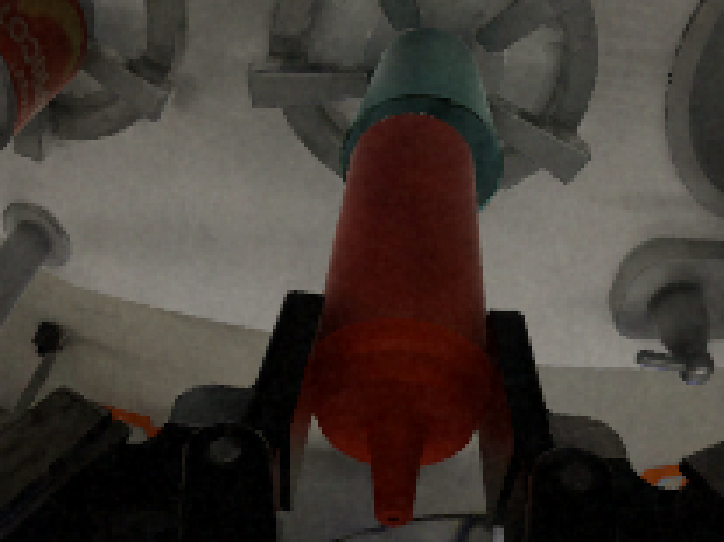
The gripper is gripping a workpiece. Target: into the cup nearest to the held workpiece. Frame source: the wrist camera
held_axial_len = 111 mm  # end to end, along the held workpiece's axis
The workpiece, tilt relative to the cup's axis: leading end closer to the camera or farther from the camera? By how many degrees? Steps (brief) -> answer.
If it were straight, the workpiece would be seen about 33° from end-on
It's seen about 30° from end-on
Its back end leans 33 - 30 = 3° closer to the camera, so its leading end points farther from the camera
Answer: farther, 3°
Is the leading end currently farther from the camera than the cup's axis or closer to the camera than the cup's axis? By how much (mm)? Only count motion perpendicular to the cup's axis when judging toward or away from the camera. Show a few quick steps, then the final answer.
Leading end at (411, 166), cup at (421, 167)
Gap along the axis ≈ 8.5 mm
Pushed straight in, it lands at (413, 151)
Its miss has a component of 15.2 px closer to the camera
Scale that way ≈ 2.82 px/mm
Offset = 15.2 / 2.82 = 5.4 mm
Answer: closer, 5.4 mm
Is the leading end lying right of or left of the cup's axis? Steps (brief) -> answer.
Leading end at (411, 166), cup at (421, 167)
Gap along the axis ≈ 8.5 mm
Pushed straight in, it lands at (413, 151)
Its miss has a component of 9.1 px left
Scale that way ≈ 3.37 px/mm
Offset = 9.1 / 3.37 = 2.7 mm
Answer: left
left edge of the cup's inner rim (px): (342, 160)
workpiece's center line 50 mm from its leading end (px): (405, 278)
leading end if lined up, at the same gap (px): (420, 183)
